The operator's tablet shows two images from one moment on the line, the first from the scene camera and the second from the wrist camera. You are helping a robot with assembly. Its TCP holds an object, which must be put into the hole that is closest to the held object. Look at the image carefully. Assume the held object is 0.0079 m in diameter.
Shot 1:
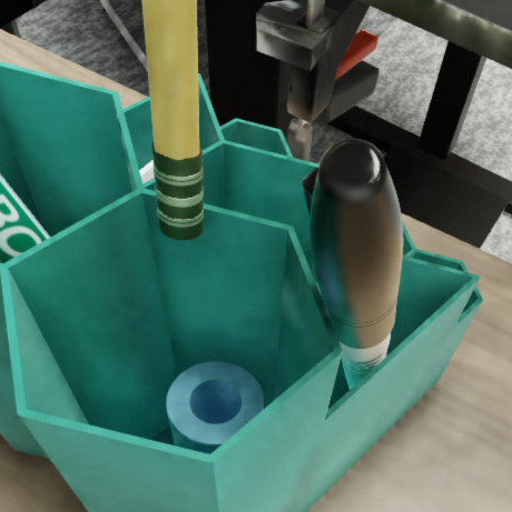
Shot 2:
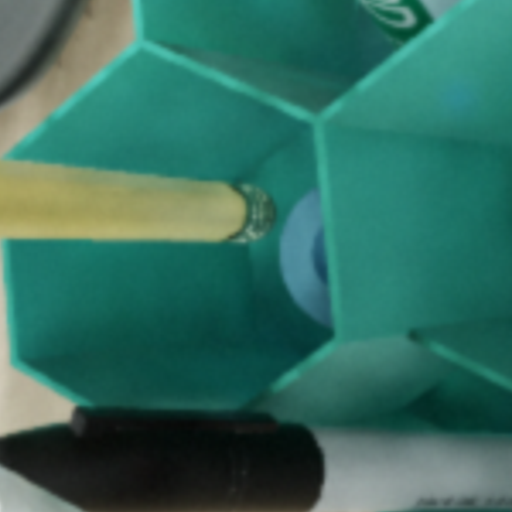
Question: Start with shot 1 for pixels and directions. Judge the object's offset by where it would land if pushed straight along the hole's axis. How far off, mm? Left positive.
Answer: 3 mm

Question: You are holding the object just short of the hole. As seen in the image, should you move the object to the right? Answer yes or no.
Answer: Yes

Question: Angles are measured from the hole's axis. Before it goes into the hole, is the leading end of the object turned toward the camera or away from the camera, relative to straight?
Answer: toward

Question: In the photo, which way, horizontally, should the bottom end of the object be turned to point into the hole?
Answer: Right

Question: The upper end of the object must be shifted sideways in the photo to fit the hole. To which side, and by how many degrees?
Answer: Left, 4°

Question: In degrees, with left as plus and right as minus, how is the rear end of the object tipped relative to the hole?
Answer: -4°

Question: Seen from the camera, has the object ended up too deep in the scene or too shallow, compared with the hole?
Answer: Too deep

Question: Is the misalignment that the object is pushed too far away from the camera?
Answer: Yes
